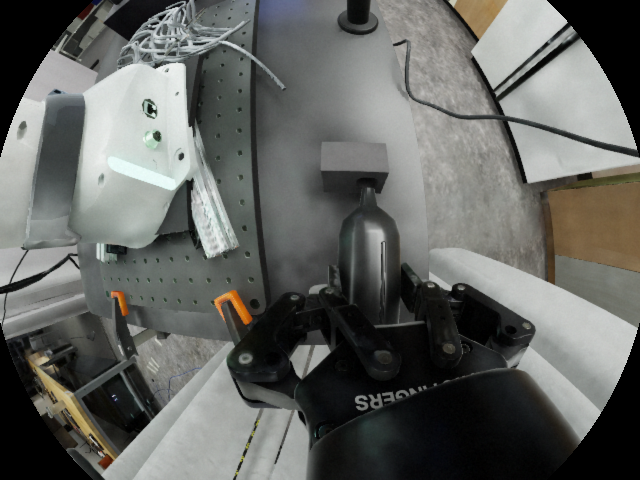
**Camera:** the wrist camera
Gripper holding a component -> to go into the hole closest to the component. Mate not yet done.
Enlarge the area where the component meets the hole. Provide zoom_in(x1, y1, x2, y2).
zoom_in(280, 140, 400, 260)
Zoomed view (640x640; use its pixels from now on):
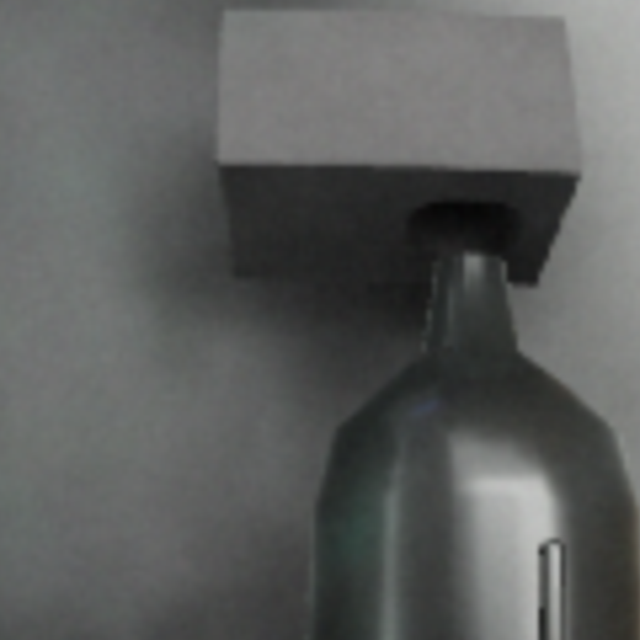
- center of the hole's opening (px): (465, 228)
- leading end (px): (469, 263)
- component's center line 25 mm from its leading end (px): (472, 433)
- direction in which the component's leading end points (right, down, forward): [0.02, -1.00, 0.09]
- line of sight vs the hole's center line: 62°
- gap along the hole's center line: 0.58 cm
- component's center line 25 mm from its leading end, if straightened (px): (475, 426)
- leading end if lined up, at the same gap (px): (466, 263)
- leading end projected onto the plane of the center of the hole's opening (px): (467, 228)
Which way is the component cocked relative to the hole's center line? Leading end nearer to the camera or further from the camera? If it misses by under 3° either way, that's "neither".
nearer
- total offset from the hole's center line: 0.03 cm
